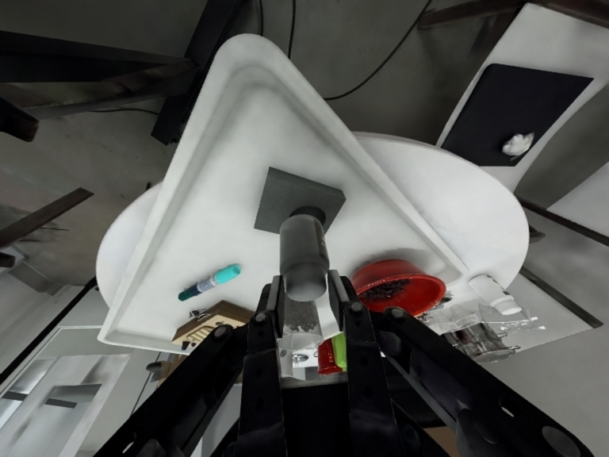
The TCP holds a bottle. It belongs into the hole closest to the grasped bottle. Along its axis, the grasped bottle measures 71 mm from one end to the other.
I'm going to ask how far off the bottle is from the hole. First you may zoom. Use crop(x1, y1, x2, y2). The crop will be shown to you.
crop(200, 180, 380, 360)
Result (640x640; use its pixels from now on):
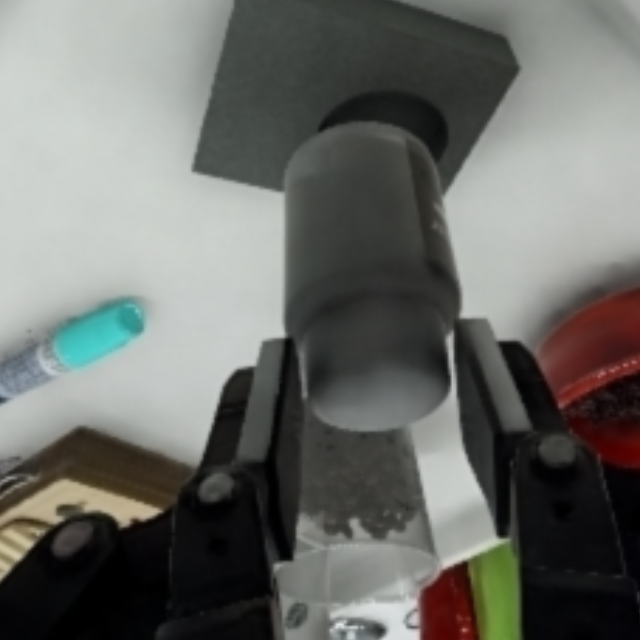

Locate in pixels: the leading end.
(359, 175)

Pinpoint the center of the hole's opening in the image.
(382, 142)

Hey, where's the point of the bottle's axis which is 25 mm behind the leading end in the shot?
(365, 237)

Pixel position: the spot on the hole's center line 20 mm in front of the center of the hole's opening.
(386, 182)

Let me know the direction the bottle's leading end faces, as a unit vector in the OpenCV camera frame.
[-0.08, -0.65, 0.75]

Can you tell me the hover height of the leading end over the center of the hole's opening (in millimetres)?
28

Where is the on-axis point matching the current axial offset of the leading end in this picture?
(388, 199)

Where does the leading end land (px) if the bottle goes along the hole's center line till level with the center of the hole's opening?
(355, 119)

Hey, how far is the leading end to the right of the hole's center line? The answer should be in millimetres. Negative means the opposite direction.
-8

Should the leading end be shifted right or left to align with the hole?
right

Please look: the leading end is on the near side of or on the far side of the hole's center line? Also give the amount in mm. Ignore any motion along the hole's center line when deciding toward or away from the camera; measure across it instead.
11 mm to the near side

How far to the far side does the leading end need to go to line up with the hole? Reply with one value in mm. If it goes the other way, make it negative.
+11

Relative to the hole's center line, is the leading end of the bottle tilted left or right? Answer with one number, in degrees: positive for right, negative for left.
-1

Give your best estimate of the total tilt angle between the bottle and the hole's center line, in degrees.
1
